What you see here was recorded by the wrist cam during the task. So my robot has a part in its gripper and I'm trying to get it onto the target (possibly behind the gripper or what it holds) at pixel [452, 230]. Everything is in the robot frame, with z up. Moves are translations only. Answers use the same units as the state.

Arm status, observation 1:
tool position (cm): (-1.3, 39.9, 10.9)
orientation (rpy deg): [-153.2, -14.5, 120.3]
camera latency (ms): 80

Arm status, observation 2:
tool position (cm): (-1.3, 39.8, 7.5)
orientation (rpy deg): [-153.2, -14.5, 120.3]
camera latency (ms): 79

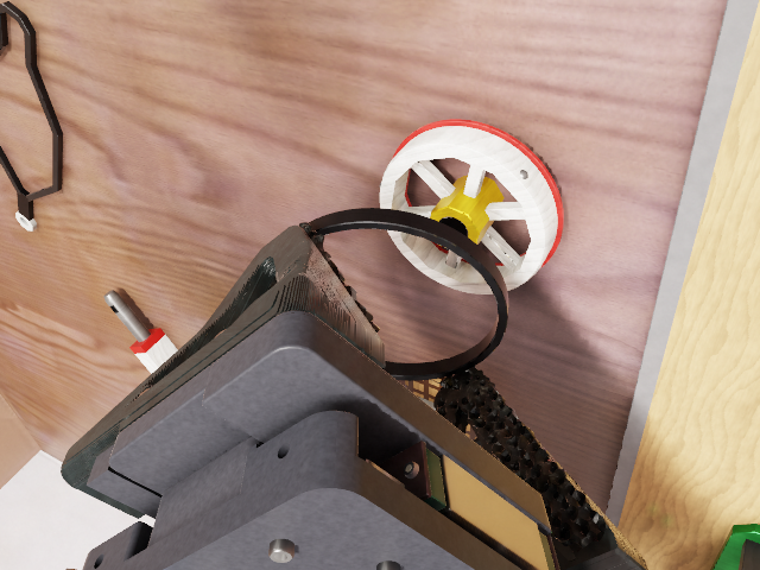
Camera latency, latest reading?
79 ms
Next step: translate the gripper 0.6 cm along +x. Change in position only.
(0.6, 0.0, 0.0)
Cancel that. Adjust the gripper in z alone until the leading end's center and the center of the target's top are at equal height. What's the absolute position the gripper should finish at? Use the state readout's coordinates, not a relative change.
(-1.3, 39.8, 3.0)
